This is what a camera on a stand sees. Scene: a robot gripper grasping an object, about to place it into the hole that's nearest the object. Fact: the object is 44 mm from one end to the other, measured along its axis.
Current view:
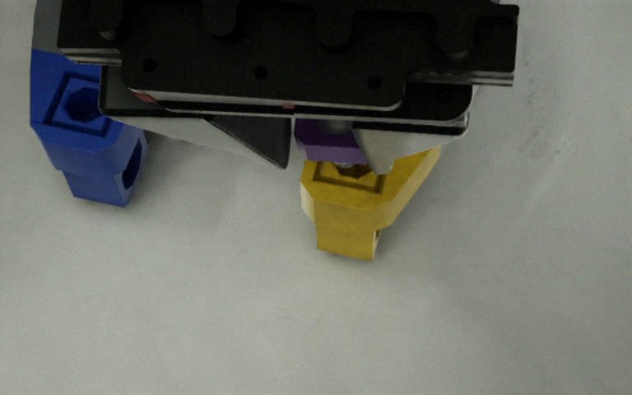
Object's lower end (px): (346, 159)
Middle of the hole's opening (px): (354, 157)
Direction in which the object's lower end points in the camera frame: [0.09, 0.35, 0.93]
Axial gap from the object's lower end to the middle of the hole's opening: 7 mm
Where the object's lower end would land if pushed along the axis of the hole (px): (346, 172)
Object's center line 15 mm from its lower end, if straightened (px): (346, 131)
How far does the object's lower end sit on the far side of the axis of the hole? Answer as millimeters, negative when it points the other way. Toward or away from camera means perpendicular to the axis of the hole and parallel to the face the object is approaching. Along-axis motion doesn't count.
-5
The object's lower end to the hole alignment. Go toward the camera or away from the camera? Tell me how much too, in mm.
5 mm away
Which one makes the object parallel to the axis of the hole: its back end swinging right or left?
Right
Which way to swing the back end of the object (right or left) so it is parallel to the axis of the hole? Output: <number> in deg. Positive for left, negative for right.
-3
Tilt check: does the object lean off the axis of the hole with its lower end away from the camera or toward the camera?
Away
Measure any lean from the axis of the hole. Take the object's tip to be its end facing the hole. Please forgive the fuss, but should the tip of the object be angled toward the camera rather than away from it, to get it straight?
Yes
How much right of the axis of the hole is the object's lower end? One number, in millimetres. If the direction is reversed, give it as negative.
-2
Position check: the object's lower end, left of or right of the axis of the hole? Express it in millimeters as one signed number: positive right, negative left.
-2
